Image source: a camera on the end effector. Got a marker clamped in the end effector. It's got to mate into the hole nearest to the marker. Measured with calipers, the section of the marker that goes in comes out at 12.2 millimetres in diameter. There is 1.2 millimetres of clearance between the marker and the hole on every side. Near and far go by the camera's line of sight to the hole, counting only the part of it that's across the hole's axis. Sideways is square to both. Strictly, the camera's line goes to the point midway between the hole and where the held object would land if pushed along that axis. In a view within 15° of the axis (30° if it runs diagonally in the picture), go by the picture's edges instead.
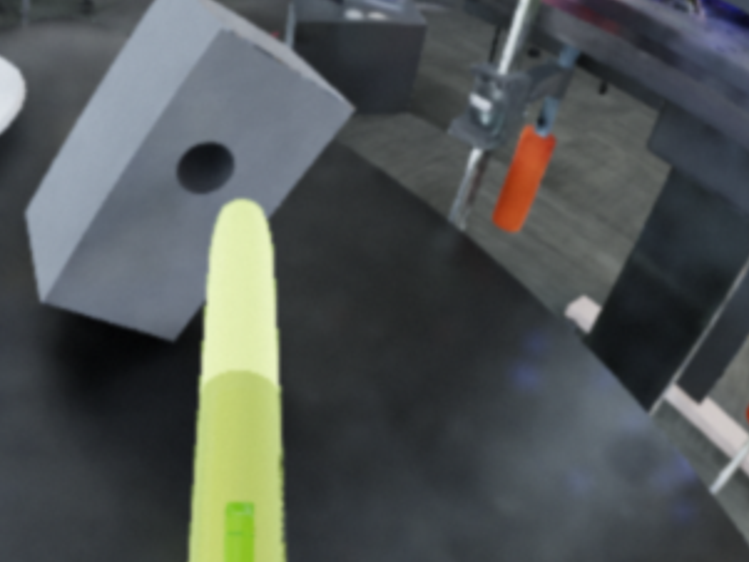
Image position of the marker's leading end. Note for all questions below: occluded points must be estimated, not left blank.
(242, 215)

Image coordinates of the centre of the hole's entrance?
(205, 168)

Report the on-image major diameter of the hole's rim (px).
60 px

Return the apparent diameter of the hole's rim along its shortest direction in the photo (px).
49 px

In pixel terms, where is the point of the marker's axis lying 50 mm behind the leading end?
(239, 392)

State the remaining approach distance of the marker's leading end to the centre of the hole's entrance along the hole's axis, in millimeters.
28.2 mm

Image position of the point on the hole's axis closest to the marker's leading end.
(242, 232)

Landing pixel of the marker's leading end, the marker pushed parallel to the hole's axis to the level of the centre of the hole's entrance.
(204, 153)

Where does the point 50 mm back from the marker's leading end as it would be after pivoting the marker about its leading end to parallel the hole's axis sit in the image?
(340, 386)

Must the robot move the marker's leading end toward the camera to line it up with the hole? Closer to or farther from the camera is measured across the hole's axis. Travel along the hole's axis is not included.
no

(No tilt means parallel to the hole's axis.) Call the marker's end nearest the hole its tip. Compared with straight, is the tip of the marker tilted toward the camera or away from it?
The tip is tilted 9.2° away from the camera.

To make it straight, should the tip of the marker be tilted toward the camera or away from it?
The tip should be tilted 9.2° toward the camera.

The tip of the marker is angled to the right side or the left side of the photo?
It is angled to the right side.

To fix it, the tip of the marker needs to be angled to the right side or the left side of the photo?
It needs to be angled to the left side.
